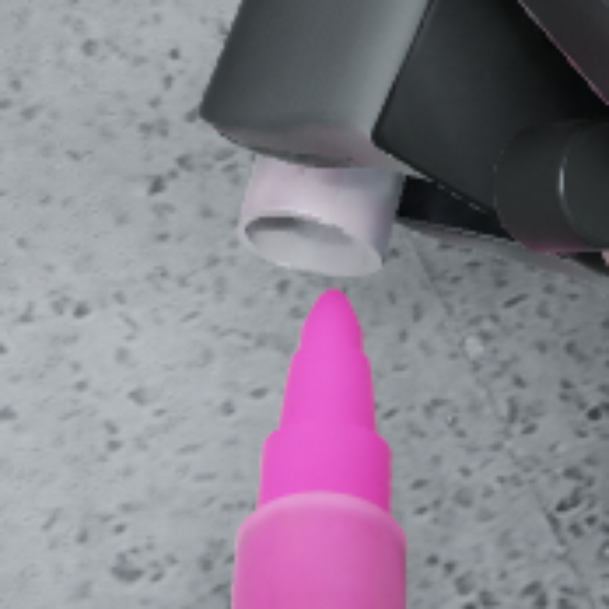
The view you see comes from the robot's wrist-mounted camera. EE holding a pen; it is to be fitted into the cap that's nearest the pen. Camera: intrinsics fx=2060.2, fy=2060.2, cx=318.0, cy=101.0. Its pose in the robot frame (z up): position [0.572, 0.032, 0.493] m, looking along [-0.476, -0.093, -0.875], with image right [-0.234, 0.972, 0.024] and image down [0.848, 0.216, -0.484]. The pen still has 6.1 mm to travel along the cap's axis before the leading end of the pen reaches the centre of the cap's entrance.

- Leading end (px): (333, 291)
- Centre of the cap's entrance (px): (306, 244)
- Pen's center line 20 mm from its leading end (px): (325, 480)
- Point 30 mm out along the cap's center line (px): (229, 537)
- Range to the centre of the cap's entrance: 20.3 cm
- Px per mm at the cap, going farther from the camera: 3.8
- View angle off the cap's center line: 68°
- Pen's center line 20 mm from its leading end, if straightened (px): (282, 492)
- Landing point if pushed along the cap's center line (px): (348, 233)
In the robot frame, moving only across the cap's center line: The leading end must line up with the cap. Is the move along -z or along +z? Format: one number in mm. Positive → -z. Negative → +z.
5
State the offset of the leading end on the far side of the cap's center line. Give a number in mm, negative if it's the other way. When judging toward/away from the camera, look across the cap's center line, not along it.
-6
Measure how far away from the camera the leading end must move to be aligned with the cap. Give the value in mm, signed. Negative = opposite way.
6
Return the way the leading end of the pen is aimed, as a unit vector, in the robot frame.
[-0.97, -0.19, -0.16]
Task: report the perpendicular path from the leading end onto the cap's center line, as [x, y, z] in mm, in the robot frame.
[-0.2, -4.0, -5.2]
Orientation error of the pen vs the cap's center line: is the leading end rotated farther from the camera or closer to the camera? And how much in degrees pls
13° farther
